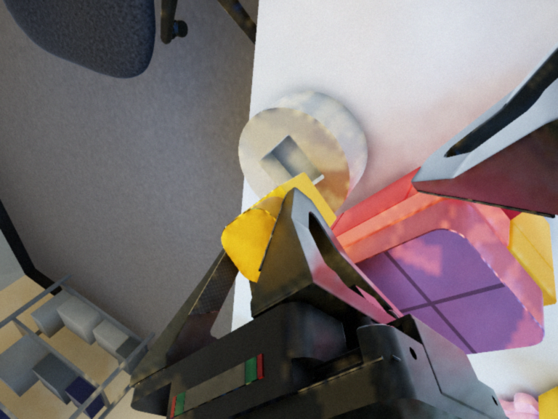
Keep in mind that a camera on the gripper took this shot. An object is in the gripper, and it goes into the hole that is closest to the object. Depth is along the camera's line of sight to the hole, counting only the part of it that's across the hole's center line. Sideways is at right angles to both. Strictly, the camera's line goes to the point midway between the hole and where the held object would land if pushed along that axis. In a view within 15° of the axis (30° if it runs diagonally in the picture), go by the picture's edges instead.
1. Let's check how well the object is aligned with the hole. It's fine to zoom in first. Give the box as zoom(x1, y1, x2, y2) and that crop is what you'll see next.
zoom(170, 50, 450, 330)
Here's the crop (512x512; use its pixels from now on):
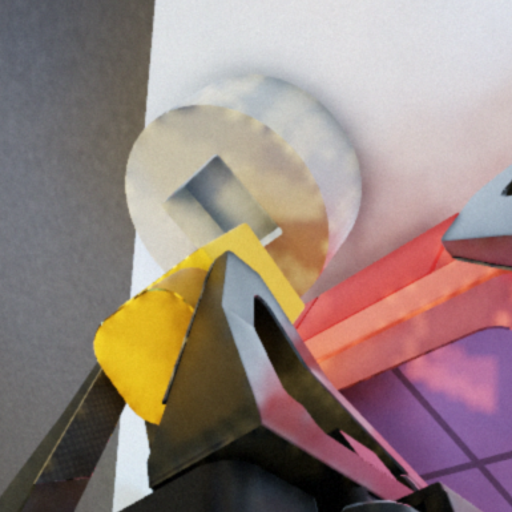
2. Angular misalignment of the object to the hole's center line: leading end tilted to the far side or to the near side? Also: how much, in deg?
21 deg to the far side
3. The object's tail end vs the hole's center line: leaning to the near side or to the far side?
near side
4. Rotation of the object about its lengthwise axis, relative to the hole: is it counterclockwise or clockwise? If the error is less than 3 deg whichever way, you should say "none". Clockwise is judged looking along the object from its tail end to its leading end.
none
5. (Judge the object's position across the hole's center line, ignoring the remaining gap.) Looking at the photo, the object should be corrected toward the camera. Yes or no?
Yes
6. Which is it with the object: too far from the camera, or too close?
Too far from the camera, 2 mm.
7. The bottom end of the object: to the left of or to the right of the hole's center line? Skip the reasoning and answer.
right
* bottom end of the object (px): (236, 291)
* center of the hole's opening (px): (218, 218)
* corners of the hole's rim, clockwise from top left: (159, 205), (216, 152), (283, 232), (221, 276)
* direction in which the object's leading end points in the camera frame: [0.35, -0.26, 0.90]
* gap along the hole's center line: 17 mm
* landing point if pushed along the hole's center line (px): (260, 263)
